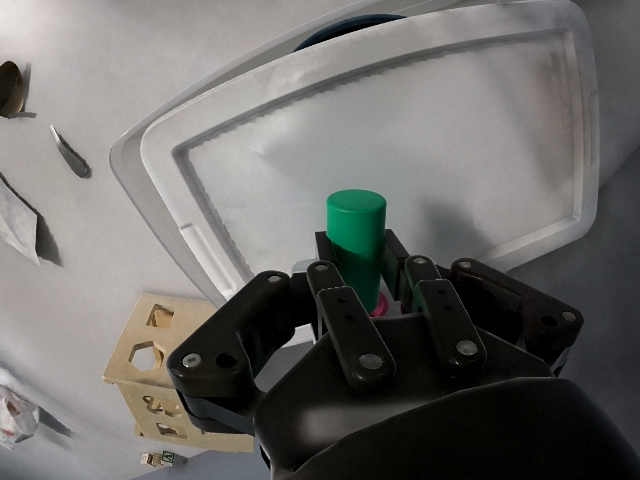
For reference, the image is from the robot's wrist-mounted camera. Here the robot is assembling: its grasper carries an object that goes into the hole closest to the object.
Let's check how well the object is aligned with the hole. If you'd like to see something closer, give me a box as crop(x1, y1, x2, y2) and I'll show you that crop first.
crop(240, 170, 420, 350)
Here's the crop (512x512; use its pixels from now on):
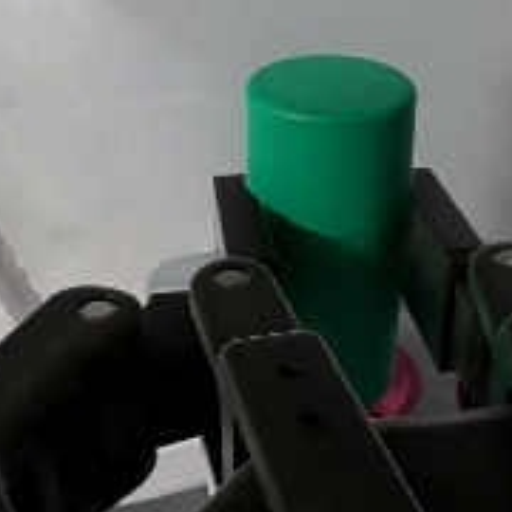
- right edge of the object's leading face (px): (393, 373)
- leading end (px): (320, 373)
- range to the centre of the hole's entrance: 18.9 cm
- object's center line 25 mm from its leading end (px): (325, 267)
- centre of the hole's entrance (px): (332, 383)
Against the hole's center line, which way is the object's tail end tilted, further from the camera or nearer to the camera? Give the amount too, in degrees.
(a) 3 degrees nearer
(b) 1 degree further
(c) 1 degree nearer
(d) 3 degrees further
d
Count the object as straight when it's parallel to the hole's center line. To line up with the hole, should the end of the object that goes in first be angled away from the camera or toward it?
away
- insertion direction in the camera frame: [0.10, 0.85, 0.52]
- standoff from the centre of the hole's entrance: 0.0028 m
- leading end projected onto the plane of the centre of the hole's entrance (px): (321, 383)
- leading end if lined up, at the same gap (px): (331, 373)
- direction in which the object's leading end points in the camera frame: [0.02, 0.88, 0.48]
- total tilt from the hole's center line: 5 degrees
